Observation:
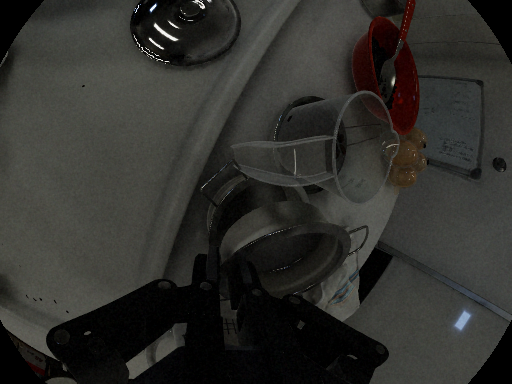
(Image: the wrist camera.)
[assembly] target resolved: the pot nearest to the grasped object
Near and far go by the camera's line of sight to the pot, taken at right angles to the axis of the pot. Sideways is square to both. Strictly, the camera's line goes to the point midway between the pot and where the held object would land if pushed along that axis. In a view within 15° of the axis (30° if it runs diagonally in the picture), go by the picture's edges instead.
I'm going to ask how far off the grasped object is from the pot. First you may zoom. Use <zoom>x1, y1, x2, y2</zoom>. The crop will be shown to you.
<zoom>190, 110, 390, 310</zoom>
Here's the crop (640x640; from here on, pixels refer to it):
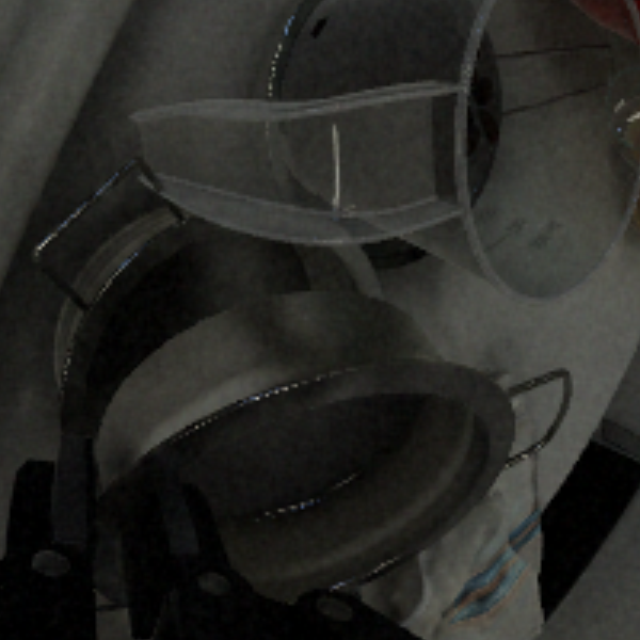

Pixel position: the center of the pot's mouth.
(244, 385)

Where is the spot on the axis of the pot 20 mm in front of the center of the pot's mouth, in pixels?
(284, 421)

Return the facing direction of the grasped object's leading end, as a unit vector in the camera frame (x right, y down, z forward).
[-0.22, -0.58, 0.78]

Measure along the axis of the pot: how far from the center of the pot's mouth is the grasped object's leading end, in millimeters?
17.4 mm

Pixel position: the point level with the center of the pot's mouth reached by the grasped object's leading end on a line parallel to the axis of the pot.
(238, 392)

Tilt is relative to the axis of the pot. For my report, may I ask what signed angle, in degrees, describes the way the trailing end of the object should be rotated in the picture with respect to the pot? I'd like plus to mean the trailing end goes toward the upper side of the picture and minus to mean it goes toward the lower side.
+21°

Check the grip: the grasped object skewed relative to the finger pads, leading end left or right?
left
